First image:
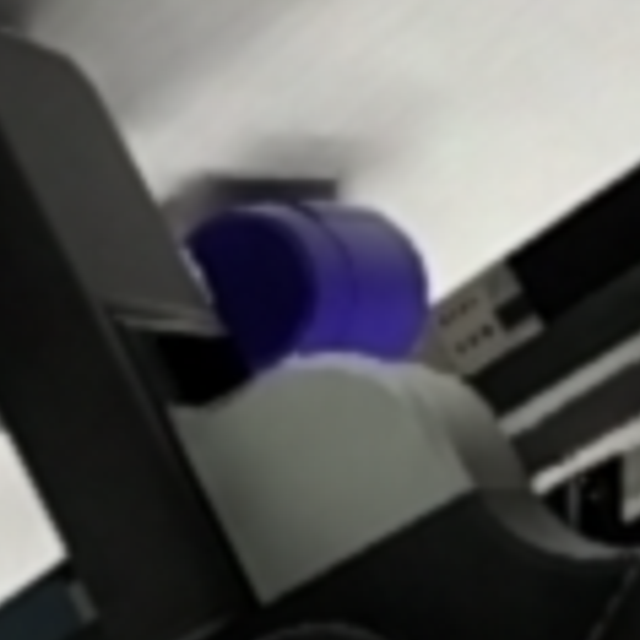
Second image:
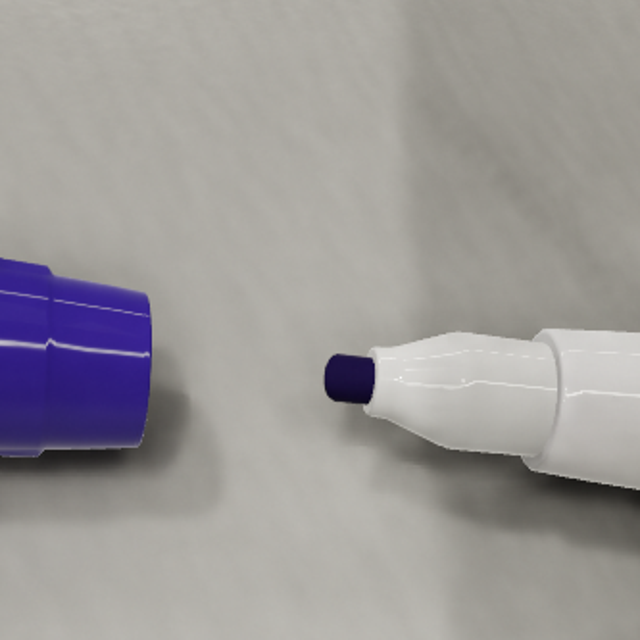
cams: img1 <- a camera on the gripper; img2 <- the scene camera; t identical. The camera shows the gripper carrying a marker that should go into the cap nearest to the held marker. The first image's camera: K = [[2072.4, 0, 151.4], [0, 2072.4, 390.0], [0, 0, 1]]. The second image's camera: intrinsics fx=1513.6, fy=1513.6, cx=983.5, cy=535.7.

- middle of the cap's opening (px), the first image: (240,291)
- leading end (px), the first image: (204,316)
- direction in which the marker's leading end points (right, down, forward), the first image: [0.38, -0.01, 0.92]
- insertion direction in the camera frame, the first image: [0.40, -0.03, 0.92]
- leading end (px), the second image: (321,375)
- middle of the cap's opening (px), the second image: (141,370)
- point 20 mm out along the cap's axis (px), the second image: (366,389)
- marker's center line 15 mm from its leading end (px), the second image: (476,392)
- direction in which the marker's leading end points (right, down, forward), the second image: [-0.82, -0.06, -0.57]
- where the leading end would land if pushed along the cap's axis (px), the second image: (146,359)
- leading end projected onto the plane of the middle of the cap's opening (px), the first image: (268,317)
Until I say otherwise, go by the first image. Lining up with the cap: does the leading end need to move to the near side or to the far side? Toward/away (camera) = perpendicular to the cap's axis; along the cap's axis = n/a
far side
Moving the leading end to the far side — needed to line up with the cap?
yes
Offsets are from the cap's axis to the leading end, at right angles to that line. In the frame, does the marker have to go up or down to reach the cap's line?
It has to go up in the frame.
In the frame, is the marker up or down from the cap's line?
It's down from the line in the frame.
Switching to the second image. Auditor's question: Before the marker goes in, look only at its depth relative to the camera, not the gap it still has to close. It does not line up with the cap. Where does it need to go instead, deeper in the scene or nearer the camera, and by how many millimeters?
Deeper in the scene, 3.3 mm
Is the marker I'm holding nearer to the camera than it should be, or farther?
It's nearer than it should be.
